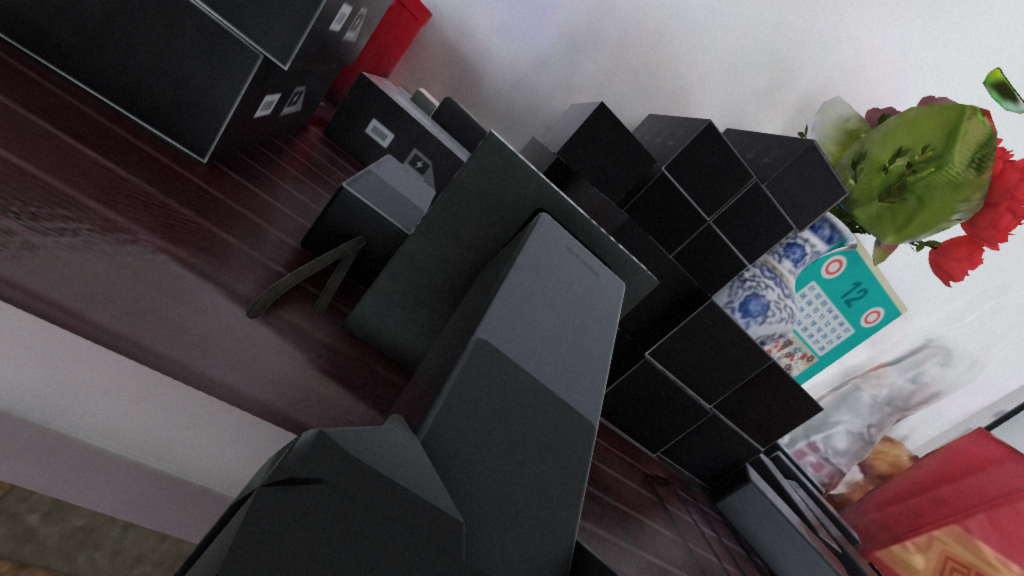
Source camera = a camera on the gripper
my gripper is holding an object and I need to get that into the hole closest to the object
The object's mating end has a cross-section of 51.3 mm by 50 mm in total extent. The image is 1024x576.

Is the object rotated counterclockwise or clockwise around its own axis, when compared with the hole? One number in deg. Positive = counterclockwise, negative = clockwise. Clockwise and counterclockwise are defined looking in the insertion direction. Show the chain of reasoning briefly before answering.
Across its leading end, its midline runs from [511, 240] to [588, 307]
Matched to the hole, that would run from [512, 239] to [588, 307]
So it's rolled about 1° counterclockwise
So: 1
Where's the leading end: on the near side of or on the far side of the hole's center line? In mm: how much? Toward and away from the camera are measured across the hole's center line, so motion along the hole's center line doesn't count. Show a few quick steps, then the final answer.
Leading end at [551, 274], hole at [543, 274]
Gap along the axis ≈ 14.8 mm
Pushed straight in, it lands at [547, 263]
Its miss has a component of 9.7 px to the near side
Scale that way ≈ 1.78 px/mm
Offset = 9.7 / 1.78 = 5.4 mm
So: 5.4 mm to the near side
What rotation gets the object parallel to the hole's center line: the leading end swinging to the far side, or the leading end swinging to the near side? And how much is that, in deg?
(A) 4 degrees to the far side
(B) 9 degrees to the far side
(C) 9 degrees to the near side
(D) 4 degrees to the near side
B
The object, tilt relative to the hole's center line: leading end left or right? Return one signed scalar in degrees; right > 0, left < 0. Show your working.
Leading end at [551, 274]
50 mm back along its center line: [517, 353]
If it were straight, that would be at [570, 329]
The difference has a component of 59.1 px left
At about 2.69 px/mm, that's 59.1 / 2.69 = 22.0 mm
Its rear end leans asin(22.0 / 50) = 26° that way, so its leading end points right
So: 26
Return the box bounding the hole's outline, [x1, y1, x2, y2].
[473, 204, 613, 334]
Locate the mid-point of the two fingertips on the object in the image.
[456, 478]
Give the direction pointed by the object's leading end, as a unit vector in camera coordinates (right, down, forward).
[0.33, -0.63, 0.70]
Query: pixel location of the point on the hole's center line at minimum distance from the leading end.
[547, 286]
